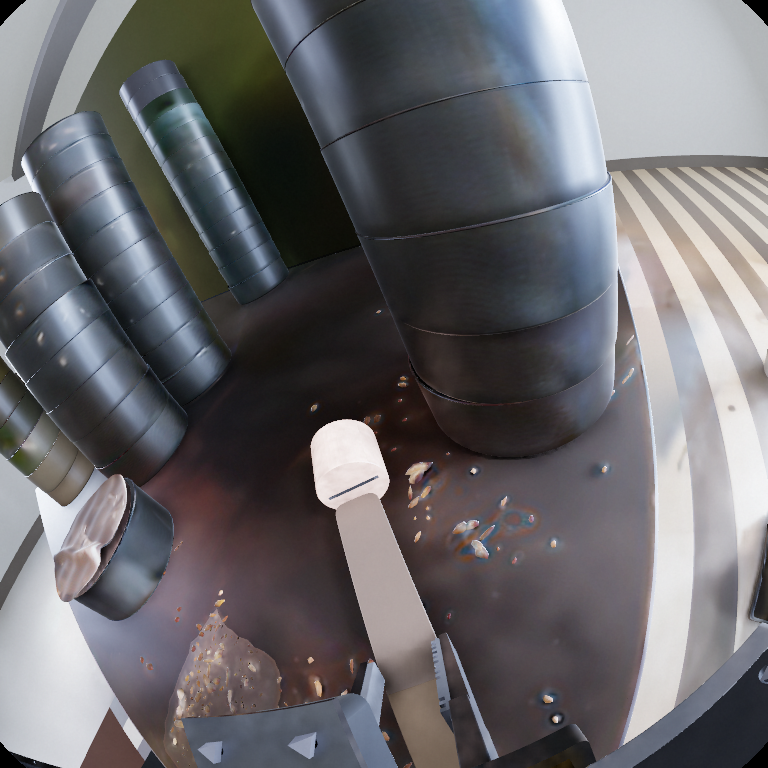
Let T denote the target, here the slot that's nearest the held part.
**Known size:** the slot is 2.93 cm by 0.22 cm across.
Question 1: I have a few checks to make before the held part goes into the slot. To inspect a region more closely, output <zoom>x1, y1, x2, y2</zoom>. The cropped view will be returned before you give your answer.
<zoom>190, 410, 460, 680</zoom>
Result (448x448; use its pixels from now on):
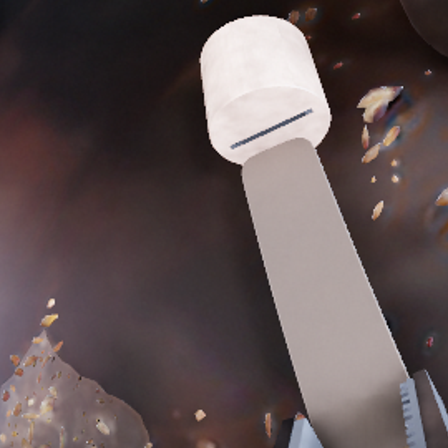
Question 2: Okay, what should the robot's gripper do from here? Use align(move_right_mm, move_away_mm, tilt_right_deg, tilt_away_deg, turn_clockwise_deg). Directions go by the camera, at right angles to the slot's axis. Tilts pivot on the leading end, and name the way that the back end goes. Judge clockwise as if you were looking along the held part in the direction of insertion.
align(0.6, 0.3, -3, 0, -6)
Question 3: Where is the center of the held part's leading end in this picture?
(273, 147)
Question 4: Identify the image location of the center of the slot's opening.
(270, 129)
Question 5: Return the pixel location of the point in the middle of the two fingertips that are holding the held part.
(362, 416)
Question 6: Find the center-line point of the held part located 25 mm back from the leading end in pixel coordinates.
(290, 201)
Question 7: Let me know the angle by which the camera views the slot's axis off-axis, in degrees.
49°
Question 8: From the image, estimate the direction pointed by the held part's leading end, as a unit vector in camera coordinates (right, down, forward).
[-0.29, -0.52, 0.81]
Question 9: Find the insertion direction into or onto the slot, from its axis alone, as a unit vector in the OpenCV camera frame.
[-0.23, -0.53, 0.82]
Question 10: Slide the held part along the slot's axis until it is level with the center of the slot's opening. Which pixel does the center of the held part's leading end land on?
(269, 129)
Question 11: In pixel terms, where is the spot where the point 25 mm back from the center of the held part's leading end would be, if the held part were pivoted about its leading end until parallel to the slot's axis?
(286, 202)
